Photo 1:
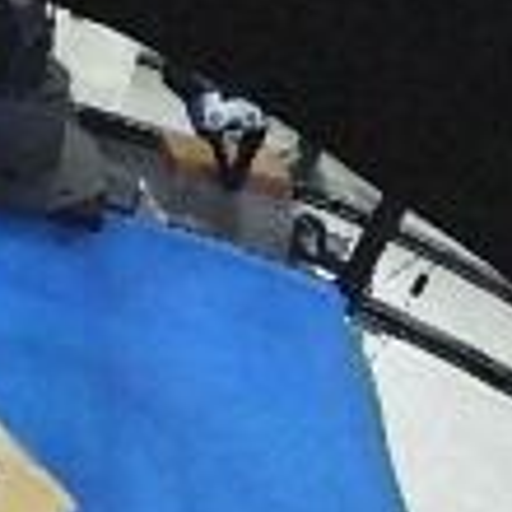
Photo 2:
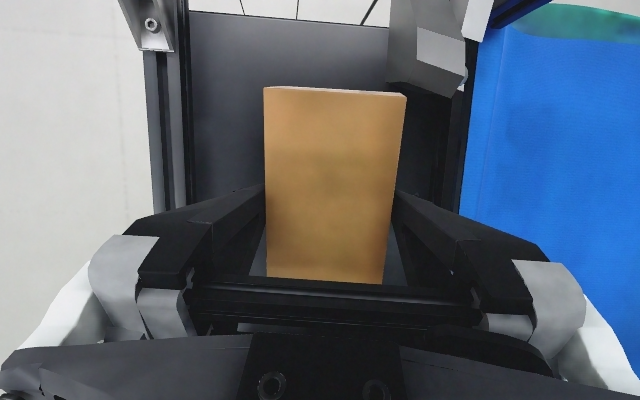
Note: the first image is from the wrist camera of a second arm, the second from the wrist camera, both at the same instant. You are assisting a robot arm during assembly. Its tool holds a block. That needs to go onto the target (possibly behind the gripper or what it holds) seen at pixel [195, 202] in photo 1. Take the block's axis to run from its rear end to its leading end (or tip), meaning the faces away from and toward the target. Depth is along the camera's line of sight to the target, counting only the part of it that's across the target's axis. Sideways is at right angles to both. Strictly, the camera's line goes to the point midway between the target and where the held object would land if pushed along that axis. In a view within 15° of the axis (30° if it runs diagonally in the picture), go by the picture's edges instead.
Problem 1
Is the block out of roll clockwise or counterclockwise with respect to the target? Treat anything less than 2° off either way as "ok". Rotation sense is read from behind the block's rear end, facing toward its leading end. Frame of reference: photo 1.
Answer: ok
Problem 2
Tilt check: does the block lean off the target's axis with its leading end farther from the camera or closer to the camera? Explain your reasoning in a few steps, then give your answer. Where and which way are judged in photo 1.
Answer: If it were straight, the block would be seen about 65° from end-on
It's seen about 68° from end-on
Its rear end leans 68 - 65 = 3° farther from the camera, so its leading end points closer to the camera
=> closer
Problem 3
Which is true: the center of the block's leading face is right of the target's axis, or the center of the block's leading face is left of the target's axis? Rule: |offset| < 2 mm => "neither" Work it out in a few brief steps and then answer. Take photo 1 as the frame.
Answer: Leading end at [223, 182], target at [195, 202]
Gap along the axis ≈ 34.0 mm
Pushed straight on, it lands at [211, 211]
Its miss has a component of 18.7 px right
Scale that way ≈ 1.17 px/mm
Offset = 18.7 / 1.17 = 16.0 mm
=> right
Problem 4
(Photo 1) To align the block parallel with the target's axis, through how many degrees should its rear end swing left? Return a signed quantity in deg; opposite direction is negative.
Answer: -11
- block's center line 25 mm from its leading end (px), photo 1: [227, 157]
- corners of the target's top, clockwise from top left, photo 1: [62, 124], [284, 195], [329, 299], [85, 216]
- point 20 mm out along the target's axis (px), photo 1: [202, 185]
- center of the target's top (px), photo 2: [316, 199]
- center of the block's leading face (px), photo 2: [333, 185]
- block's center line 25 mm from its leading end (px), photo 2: [332, 201]
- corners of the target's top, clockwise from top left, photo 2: [188, 9], [447, 28], [413, 343], [202, 347]
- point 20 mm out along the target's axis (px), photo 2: [318, 205]
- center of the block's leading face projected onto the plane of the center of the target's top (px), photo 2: [327, 178]
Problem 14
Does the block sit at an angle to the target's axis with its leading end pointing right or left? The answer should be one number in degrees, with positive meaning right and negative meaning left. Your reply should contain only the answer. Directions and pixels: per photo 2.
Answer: 7
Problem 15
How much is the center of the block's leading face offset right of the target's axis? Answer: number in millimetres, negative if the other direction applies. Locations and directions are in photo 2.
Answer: 7.3
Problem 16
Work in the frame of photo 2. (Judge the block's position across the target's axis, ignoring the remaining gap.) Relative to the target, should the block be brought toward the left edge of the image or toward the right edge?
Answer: It should be brought toward the left edge.
